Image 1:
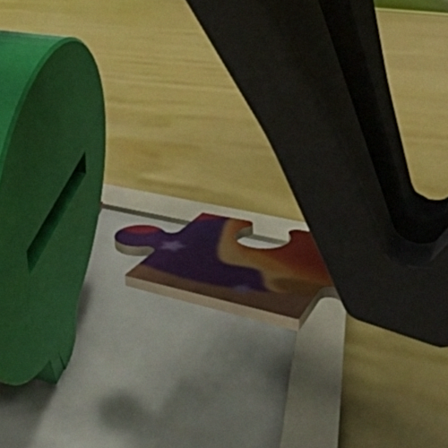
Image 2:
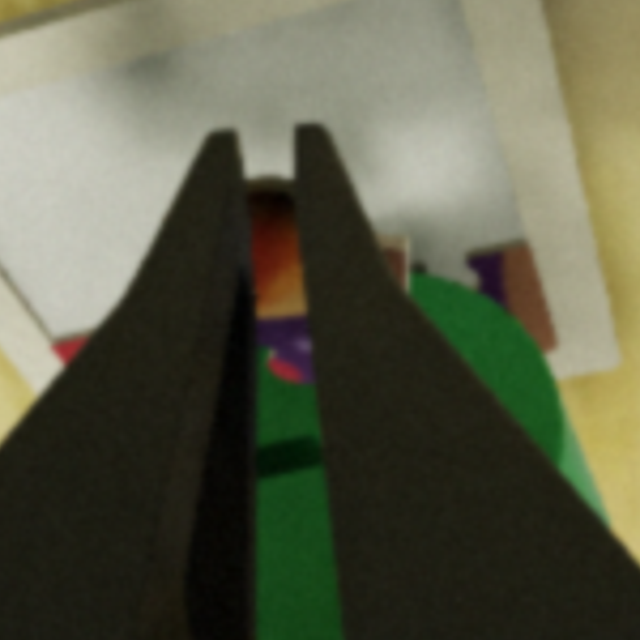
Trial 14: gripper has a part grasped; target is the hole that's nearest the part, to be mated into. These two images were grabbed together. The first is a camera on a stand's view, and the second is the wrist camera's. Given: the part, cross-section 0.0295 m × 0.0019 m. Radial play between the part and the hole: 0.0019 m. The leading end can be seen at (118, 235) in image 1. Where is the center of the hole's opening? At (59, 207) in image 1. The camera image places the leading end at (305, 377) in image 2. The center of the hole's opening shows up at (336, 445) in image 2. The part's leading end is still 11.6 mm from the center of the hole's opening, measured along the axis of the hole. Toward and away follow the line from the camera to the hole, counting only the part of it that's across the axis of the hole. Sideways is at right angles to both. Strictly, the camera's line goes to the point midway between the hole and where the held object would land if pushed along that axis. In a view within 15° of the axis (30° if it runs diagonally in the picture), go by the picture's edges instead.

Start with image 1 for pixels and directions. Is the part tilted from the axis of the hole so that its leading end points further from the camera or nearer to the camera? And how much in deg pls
19° further
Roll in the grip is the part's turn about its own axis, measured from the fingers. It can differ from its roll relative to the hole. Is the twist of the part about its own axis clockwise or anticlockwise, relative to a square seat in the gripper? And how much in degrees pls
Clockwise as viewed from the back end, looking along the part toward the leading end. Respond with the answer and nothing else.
11° clockwise
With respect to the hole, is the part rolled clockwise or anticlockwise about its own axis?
Clockwise
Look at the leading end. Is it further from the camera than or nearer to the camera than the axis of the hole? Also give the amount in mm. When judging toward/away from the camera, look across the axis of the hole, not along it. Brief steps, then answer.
Image 1: leading end at (118, 235), hole at (59, 207)
Image 2: leading end at (305, 377), hole at (336, 445)
Let g be the gap along the axis, d the offset away from image 1's camera, and s the offset downward in image 1
s ≈ 3.2 mm
In image 1 it looks 12.1 mm out along the axis: 0.96 g + 0.29 d = 12.1
In image 2 it looks 10.5 mm out along the axis: 0.6 g + 0.72 d + 0.35 s = 10.5
Solving: g = 11.6 mm, d = 3.4 mm
So: 3.4 mm further
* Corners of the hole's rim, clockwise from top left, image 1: (85, 150), (86, 173), (28, 276), (26, 251)
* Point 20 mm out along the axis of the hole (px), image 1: (161, 225)
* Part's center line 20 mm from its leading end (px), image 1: (214, 255)
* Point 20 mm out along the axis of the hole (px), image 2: (288, 370)
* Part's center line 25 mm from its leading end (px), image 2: (291, 293)
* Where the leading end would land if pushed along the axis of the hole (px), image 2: (332, 420)
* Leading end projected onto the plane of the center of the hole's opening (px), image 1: (61, 225)
